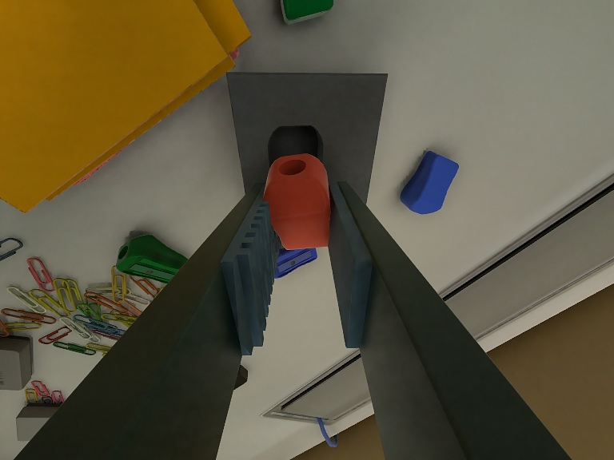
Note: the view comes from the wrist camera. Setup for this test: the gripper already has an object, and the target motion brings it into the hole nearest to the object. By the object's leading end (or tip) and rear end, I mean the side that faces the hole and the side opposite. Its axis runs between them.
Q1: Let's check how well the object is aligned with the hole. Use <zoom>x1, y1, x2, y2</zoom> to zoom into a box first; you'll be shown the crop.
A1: <zoom>230, 80, 410, 260</zoom>
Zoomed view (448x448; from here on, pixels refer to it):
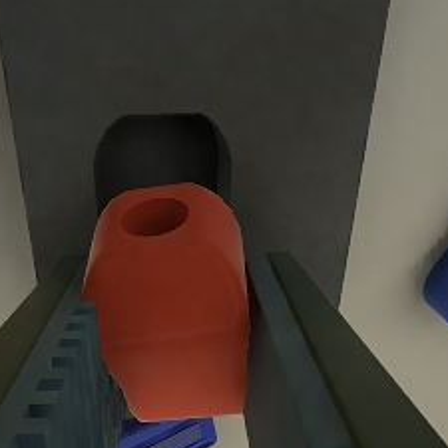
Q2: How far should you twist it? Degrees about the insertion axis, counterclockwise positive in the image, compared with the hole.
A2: -10
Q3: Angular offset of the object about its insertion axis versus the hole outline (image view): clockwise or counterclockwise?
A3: counterclockwise
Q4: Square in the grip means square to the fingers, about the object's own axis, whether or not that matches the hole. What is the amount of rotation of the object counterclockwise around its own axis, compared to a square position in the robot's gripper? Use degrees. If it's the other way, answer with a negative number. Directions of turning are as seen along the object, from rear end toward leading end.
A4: 8
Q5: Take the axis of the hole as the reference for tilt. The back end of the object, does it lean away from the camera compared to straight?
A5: Yes
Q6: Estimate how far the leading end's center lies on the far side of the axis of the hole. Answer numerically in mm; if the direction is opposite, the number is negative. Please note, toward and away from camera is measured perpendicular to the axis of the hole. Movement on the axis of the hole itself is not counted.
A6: 2.9
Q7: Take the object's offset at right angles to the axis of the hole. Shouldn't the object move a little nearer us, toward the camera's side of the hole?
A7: Yes
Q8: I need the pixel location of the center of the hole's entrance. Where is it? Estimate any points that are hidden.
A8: (165, 233)
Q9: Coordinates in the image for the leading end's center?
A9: (180, 294)
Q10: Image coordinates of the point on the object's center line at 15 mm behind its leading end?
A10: (177, 369)
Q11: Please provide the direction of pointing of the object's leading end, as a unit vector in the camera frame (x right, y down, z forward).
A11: [0.01, -0.74, 0.68]
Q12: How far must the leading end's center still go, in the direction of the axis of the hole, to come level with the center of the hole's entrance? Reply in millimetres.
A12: 17.0 mm
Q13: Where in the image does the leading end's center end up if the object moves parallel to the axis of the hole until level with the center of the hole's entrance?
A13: (166, 251)
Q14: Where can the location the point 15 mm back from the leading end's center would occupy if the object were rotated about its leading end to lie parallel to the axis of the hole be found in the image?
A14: (196, 346)
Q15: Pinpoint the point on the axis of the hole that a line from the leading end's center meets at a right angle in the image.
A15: (179, 274)
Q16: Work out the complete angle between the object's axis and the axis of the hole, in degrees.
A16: 17°
